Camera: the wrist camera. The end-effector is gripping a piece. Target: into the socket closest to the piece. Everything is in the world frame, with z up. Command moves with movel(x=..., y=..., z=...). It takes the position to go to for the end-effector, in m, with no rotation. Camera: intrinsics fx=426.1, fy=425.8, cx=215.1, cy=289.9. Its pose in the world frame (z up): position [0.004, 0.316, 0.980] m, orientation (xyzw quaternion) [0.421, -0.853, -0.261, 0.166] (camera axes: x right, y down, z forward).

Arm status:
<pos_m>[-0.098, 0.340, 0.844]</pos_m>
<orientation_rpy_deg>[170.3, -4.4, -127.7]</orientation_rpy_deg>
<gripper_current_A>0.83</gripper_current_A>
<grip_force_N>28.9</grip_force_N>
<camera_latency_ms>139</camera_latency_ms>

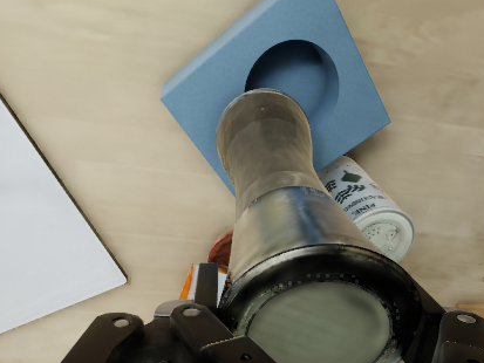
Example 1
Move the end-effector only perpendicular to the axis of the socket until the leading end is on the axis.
movel(x=-0.091, y=0.309, z=0.844)
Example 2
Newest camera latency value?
139 ms
